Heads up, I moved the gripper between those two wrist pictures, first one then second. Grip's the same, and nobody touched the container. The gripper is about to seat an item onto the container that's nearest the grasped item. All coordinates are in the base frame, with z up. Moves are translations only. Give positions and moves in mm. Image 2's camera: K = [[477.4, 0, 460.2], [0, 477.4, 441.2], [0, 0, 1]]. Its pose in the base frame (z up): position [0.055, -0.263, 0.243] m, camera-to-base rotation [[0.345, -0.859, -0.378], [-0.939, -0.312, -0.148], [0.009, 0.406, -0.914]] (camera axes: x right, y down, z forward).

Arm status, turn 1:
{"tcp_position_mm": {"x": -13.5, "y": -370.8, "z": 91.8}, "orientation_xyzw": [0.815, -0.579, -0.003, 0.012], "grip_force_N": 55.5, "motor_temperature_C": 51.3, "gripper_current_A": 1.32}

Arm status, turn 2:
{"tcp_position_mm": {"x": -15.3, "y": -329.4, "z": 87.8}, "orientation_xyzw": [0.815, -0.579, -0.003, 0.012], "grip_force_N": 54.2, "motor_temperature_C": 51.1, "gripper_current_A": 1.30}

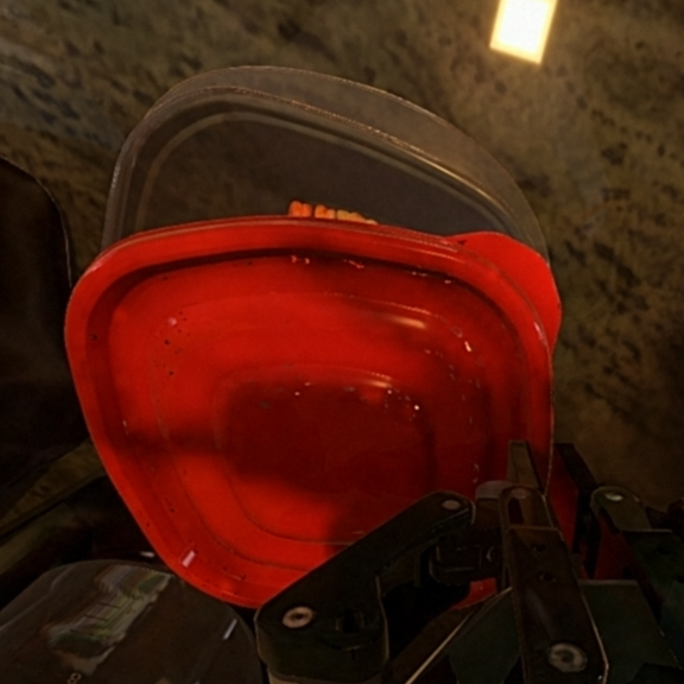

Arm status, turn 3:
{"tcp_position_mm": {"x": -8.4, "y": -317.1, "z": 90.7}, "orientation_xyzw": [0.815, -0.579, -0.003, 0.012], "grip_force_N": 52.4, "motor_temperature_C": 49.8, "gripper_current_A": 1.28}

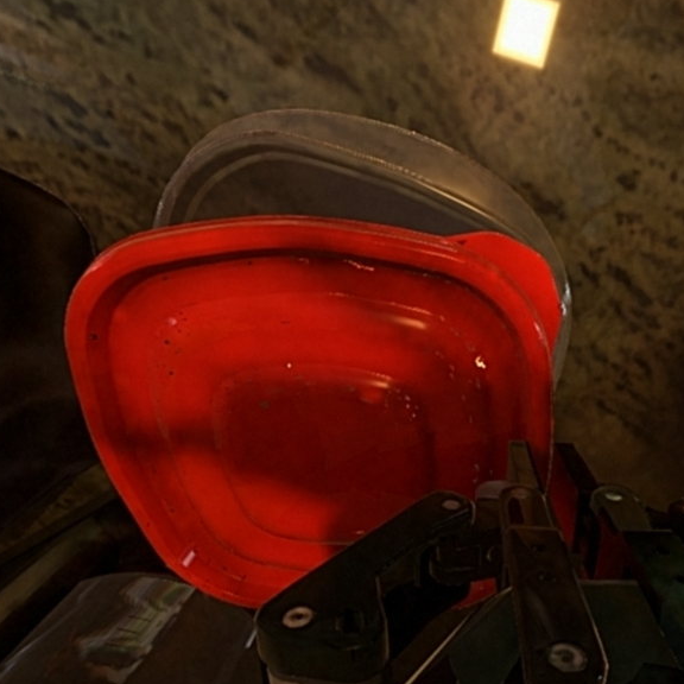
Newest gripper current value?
1.28 A
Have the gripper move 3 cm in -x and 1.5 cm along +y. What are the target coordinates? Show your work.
Now at {"x": -8.4, "y": -317.1, "z": 90.7}
Move by {"x": -30.0, "y": 15.0, "z": 0.0}
x: -8.4 - 30.0 = -38.4
y: -317.1 + 15.0 = -302.1
z: 90.7 + 0.0 = 90.7
Answer: {"x": -38.4, "y": -302.1, "z": 90.7}
